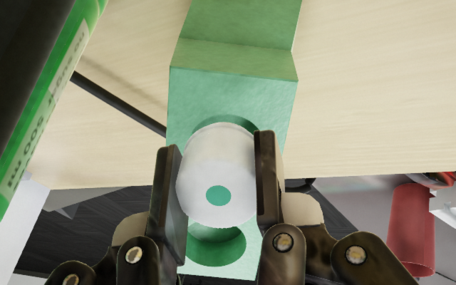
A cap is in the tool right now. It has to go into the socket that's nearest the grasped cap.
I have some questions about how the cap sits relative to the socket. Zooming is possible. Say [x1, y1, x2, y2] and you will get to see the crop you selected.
[70, 0, 320, 250]
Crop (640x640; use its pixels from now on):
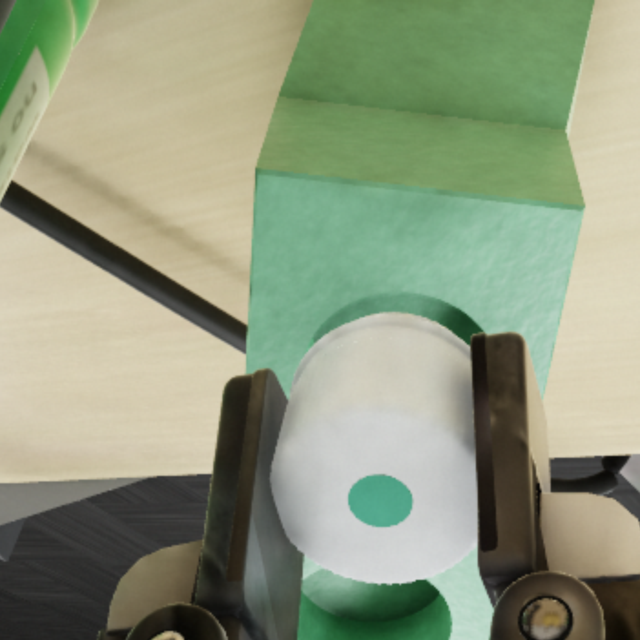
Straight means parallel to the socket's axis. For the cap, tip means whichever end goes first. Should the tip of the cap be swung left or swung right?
It should be swung left.
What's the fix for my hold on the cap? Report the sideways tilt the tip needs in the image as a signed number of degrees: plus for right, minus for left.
-2.9°
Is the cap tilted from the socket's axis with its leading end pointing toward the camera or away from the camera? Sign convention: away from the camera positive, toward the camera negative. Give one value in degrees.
2.2
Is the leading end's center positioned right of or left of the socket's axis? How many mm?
Left, 0.6 mm
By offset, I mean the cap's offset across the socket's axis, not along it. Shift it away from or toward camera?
Away
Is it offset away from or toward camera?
Toward
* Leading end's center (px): (396, 386)
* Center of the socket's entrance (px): (400, 378)
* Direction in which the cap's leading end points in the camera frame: [0.07, -0.51, 0.86]
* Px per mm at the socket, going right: 5.8
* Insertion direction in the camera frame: [0.02, -0.54, 0.84]
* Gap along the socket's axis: 19.9 mm
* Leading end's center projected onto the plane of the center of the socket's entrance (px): (399, 319)
